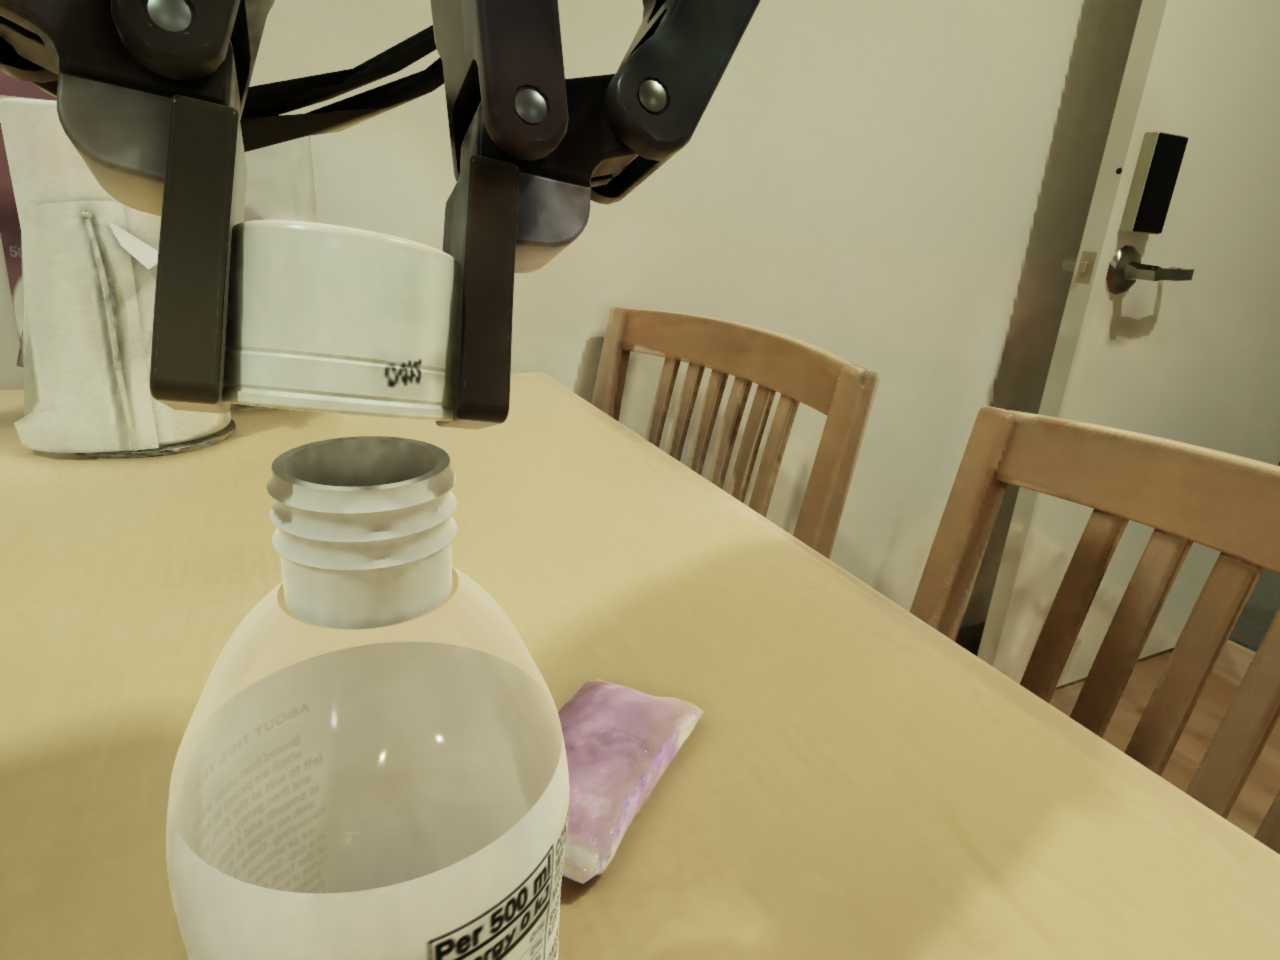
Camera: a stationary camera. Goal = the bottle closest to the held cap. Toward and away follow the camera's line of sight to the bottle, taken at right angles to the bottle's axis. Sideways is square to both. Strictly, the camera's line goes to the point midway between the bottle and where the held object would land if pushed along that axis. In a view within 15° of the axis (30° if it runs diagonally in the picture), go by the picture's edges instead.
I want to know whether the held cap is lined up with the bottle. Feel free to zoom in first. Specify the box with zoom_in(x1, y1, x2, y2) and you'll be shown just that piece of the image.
zoom_in(110, 130, 490, 510)
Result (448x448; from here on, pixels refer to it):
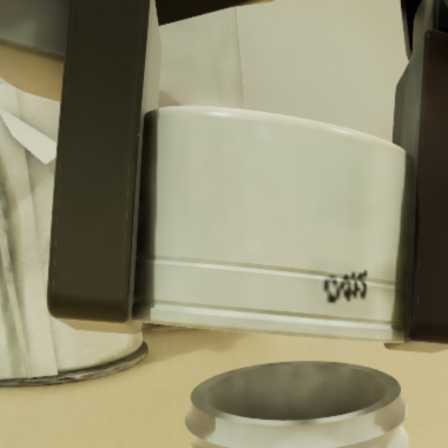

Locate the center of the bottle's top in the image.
[299, 389]

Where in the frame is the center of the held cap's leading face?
[272, 331]

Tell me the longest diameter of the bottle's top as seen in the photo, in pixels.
212 px

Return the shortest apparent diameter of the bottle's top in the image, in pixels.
64 px

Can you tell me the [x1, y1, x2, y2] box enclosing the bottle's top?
[189, 360, 401, 425]

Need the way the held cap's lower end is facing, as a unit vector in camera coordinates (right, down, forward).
[-0.09, 0.99, 0.08]

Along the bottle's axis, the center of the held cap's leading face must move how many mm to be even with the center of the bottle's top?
7.7 mm

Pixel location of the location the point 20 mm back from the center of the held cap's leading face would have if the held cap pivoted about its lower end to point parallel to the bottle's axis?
[261, 163]

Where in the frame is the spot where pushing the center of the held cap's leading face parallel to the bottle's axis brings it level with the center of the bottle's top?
[276, 390]

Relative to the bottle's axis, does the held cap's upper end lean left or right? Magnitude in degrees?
right, 7 deg

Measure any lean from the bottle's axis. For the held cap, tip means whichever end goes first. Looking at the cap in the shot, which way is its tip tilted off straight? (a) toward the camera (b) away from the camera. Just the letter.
a

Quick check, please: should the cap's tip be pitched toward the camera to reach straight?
No
